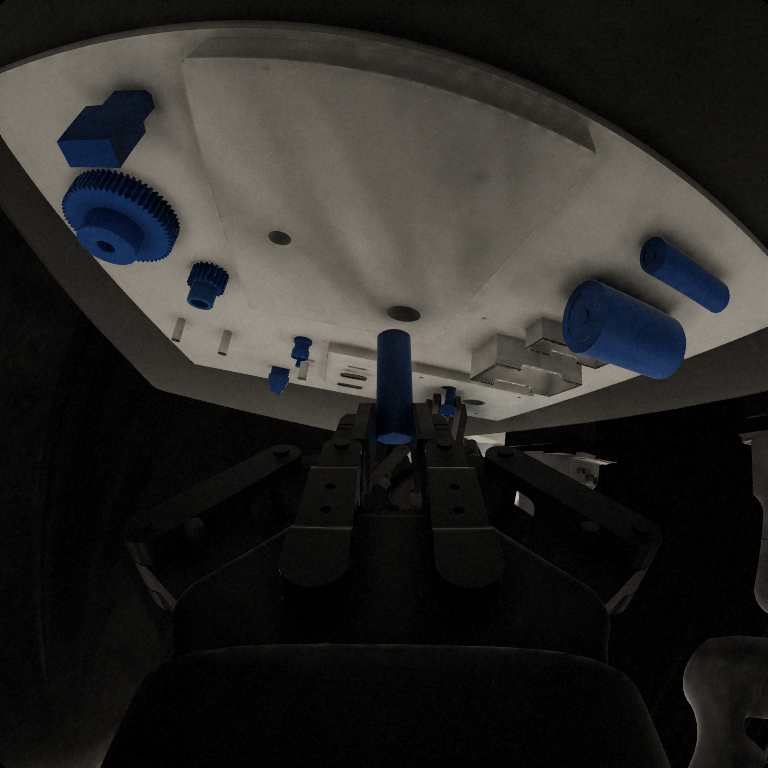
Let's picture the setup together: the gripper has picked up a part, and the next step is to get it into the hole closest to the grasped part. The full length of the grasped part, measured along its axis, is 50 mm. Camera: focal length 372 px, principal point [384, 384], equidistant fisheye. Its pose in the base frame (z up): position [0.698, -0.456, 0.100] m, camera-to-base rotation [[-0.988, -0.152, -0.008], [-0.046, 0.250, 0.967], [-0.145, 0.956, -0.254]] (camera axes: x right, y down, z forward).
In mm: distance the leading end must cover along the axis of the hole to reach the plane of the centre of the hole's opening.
12.8 mm

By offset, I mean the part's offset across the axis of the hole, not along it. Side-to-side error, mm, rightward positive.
-3.0 mm

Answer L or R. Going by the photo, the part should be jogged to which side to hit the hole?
R

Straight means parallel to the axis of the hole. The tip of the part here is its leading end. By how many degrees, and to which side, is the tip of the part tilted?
8° to the left

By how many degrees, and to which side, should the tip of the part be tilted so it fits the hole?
8° to the right

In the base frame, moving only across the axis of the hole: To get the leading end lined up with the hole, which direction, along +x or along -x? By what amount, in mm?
-x, 3.0 mm

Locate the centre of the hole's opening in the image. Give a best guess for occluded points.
[403, 314]

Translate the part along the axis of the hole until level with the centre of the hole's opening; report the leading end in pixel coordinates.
[397, 313]

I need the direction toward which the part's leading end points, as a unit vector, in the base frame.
[0.13, 0.18, -0.97]

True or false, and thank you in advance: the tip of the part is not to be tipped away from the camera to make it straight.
True

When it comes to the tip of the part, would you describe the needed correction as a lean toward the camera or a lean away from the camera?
Toward

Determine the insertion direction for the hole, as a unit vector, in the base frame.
[0.00, 0.00, -1.00]

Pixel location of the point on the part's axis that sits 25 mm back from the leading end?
[394, 385]

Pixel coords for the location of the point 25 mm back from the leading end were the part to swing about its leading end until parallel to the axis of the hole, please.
[386, 387]

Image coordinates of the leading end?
[393, 337]

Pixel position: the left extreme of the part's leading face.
[377, 337]
